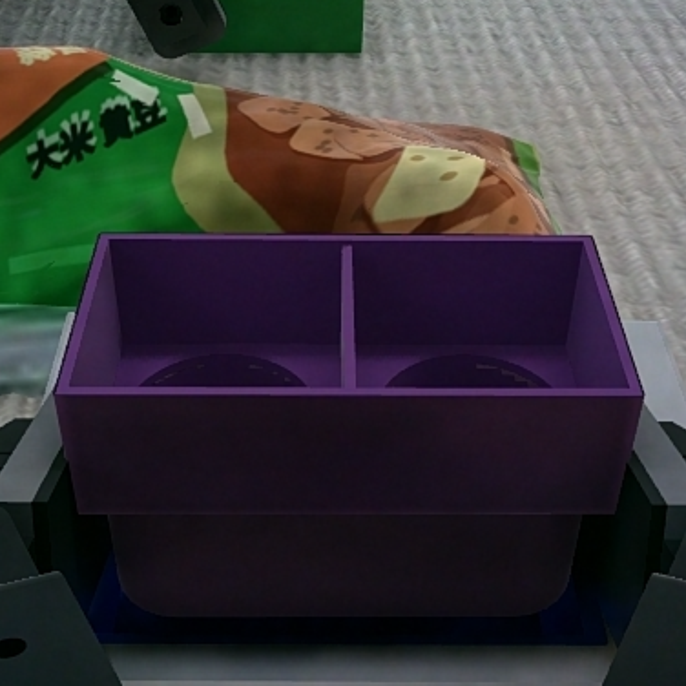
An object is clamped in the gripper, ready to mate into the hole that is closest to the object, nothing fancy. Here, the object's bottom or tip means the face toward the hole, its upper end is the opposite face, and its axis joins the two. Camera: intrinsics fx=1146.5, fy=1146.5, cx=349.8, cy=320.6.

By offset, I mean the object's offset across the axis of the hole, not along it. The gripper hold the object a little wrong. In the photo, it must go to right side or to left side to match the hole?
Left side
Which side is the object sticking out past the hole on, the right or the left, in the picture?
right
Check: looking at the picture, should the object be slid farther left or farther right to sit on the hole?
Farther left
